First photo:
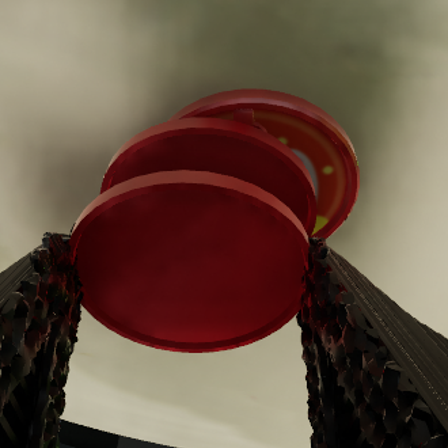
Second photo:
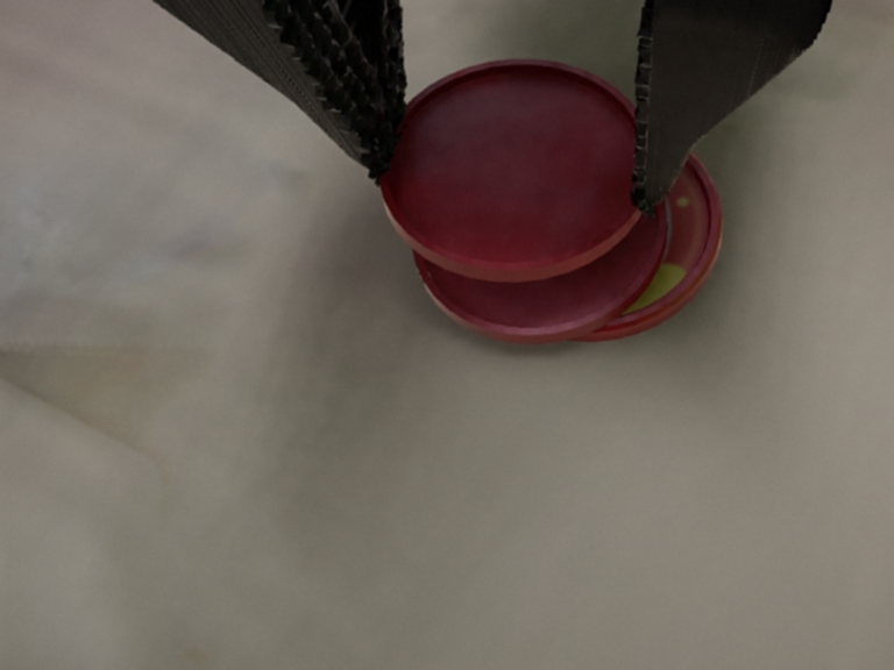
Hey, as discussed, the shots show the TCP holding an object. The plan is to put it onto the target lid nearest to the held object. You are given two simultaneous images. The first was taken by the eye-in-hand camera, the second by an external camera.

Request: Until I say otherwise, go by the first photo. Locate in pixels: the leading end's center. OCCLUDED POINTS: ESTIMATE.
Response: (189, 267)

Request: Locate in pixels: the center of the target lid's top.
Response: (206, 217)

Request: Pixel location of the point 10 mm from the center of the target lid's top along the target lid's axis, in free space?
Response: (202, 250)

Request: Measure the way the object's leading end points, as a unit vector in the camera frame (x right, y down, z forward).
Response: [-0.01, -0.45, 0.90]

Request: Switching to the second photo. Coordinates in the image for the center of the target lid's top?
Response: (536, 221)

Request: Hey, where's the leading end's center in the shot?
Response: (515, 173)

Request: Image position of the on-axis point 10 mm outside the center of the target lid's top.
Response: (530, 192)

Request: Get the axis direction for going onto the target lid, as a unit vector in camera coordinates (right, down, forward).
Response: [0.18, 0.47, 0.86]

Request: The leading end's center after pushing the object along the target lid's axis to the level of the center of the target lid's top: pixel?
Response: (526, 219)

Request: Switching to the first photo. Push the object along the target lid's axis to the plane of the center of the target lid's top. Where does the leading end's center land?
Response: (197, 216)

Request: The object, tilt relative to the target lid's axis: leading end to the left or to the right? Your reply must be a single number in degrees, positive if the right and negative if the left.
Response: -3

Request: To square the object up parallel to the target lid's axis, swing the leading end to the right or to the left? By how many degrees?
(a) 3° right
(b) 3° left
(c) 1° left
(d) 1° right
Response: a

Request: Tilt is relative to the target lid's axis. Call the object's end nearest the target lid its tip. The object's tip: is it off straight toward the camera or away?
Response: Away, by 5°.

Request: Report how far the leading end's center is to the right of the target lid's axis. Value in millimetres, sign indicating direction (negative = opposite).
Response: -2.2

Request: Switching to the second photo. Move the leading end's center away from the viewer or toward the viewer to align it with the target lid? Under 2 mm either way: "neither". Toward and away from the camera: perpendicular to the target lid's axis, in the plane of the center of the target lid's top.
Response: neither

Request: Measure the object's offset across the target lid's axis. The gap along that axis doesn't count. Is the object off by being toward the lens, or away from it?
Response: Away from the lens, 1.1 mm.
